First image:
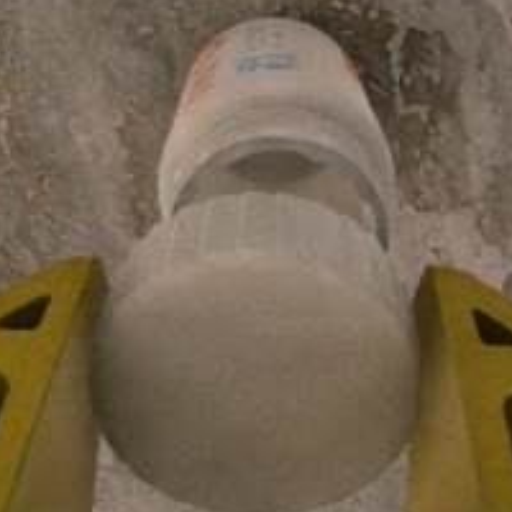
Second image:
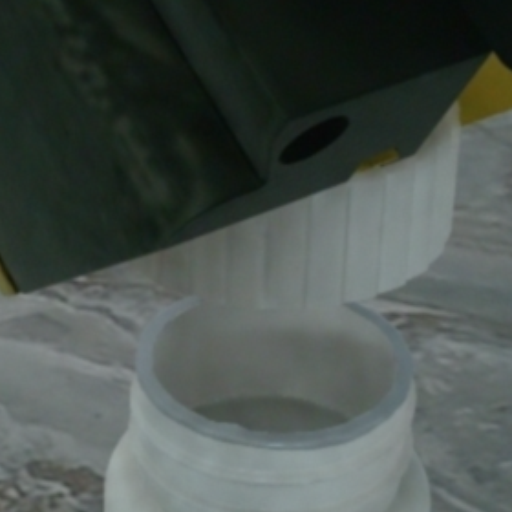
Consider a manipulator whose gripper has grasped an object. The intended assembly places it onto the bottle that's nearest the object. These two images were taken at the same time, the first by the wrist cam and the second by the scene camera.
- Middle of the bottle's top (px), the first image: [278, 243]
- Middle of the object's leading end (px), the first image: [258, 333]
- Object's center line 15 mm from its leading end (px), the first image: [254, 401]
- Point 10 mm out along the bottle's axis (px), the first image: [279, 273]
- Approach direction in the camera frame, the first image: [0.12, -0.46, 0.88]
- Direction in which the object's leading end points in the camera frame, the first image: [0.14, -0.46, 0.88]
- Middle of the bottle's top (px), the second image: [273, 356]
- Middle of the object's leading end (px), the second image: [273, 211]
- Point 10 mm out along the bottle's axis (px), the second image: [277, 290]
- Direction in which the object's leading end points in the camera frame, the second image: [0.01, 0.84, 0.54]
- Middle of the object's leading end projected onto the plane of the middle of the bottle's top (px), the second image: [265, 371]
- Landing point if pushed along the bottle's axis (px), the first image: [260, 253]
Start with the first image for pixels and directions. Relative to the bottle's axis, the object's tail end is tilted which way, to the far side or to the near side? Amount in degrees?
0°
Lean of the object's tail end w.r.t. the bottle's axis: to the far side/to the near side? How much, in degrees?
0°
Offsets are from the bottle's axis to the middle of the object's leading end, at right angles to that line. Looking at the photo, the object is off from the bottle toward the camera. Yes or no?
No
